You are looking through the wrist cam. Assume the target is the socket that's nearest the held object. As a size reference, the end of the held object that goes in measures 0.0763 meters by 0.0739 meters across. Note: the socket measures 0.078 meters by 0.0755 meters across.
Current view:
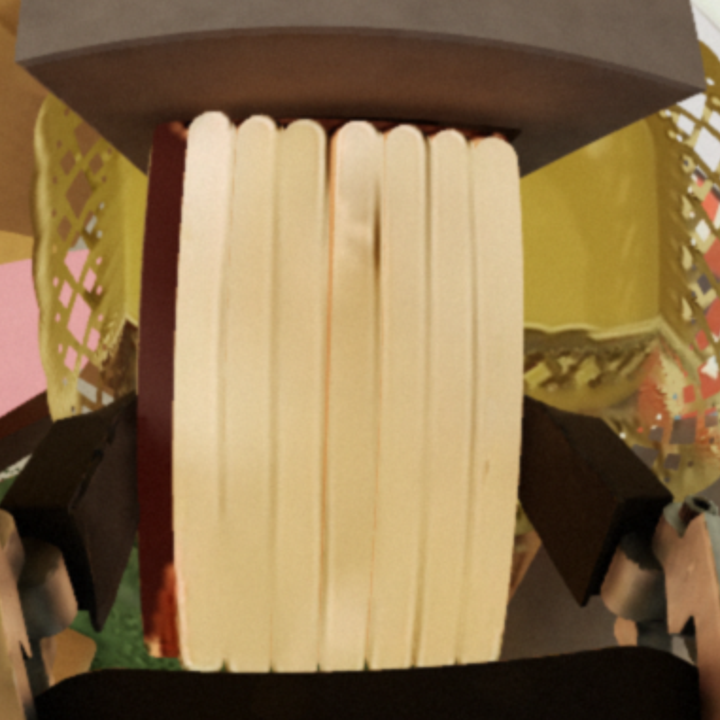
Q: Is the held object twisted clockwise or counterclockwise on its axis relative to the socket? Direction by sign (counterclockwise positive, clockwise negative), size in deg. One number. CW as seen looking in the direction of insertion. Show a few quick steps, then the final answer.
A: Across its leading end, its midline runs from (175, 180) to (466, 189)
Matched to the socket, that would run from (175, 181) to (467, 189)
So it's rolled about 1° clockwise
Final answer: -1
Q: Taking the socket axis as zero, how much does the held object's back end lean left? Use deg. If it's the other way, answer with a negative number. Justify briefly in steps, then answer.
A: Leading end at (323, 179)
50 mm back along its center line: (322, 371)
If it were straight, that would be at (327, 370)
The difference has a component of 4.6 px left
At about 3.98 px/mm, that's 4.6 / 3.98 = 1.2 mm
Its back end leans asin(1.2 / 50) = 1° that way, so its leading end points right
Final answer: 1
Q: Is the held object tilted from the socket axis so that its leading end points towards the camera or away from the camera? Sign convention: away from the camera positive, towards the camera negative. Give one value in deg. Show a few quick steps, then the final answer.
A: If it were straight, the held object would be seen about 77° from end-on
It's seen about 68° from end-on
Its back end leans 77 - 68 = 9° towards the camera, so its leading end points away from the camera
Final answer: 9
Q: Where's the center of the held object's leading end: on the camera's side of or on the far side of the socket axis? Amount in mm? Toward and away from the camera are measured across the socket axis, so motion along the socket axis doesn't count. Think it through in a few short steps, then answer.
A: Leading end at (323, 179), socket at (336, 161)
Gap along the axis ≈ 7.0 mm
Pushed straight in, it lands at (323, 153)
Its miss has a component of 7.4 px towards the camera
Scale that way ≈ 0.96 px/mm
Offset = 7.4 / 0.96 = 7.7 mm
Final answer: camera's side, 7.7 mm
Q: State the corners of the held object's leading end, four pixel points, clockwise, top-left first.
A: (144, 114), (520, 131), (431, 228), (195, 222)
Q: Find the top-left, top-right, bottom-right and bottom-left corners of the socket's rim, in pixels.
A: (162, 124), (528, 130), (441, 192), (209, 193)
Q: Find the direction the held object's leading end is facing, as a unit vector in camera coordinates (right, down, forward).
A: [0.01, -0.99, -0.11]
